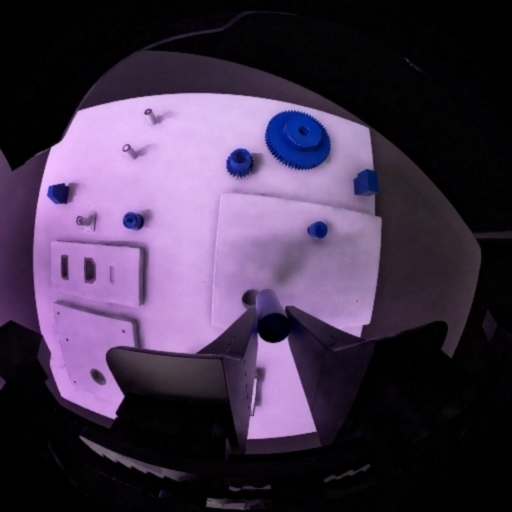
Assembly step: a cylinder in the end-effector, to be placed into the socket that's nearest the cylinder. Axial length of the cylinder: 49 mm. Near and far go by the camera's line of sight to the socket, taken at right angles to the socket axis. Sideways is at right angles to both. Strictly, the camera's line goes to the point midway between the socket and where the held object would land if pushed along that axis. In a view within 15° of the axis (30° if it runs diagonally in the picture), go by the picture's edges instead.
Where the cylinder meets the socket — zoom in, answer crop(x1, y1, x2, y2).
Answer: crop(220, 260, 320, 360)
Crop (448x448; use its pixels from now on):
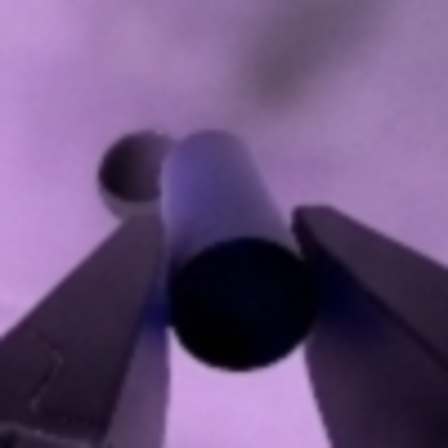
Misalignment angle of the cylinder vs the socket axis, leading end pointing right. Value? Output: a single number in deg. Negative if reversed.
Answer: 6.2
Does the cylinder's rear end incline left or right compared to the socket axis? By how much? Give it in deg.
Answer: left, 6.2°
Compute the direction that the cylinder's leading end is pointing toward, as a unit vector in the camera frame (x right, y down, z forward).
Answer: [-0.01, -0.06, 1.00]
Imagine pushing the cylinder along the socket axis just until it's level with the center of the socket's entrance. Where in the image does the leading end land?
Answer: [193, 153]
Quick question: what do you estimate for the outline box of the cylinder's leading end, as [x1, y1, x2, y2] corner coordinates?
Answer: [160, 129, 261, 226]
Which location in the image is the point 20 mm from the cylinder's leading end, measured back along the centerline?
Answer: [221, 218]
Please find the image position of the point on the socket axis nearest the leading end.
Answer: [159, 206]
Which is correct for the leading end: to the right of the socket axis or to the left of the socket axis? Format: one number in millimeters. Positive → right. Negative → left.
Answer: 9
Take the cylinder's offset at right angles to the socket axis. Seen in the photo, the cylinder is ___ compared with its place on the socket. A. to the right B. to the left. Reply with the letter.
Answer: A
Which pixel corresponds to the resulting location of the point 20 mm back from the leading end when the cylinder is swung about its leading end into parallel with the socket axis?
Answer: [237, 215]
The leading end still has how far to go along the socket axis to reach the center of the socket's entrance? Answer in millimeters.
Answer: Unclear from this far: probably 3 to 20 mm. A closer look would help.
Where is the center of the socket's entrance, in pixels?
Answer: [146, 178]
